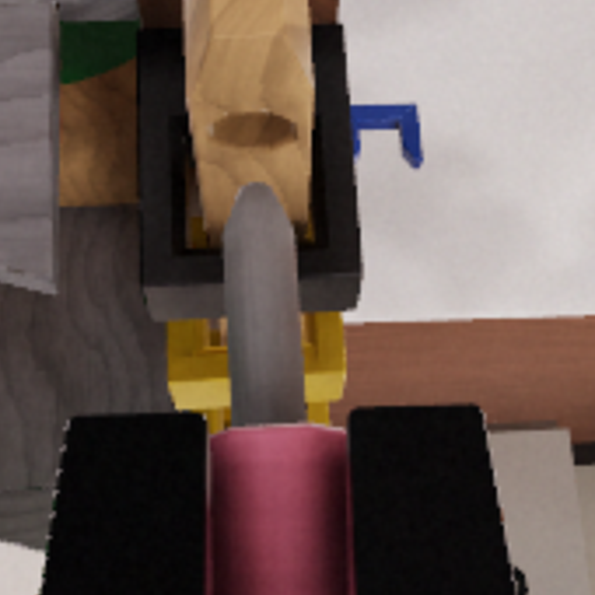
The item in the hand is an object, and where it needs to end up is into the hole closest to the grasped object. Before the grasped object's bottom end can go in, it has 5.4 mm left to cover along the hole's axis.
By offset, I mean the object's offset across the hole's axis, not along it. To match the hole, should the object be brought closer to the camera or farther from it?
Farther

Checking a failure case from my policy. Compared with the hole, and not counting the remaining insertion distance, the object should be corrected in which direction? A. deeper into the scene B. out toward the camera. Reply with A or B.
A

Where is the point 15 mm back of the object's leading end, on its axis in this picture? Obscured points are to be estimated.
[267, 388]

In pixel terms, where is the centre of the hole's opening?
[252, 132]

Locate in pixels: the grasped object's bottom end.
[255, 186]

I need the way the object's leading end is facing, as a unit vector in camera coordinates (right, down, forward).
[-0.09, -0.92, 0.38]

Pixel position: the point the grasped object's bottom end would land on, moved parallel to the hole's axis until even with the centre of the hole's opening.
[252, 118]
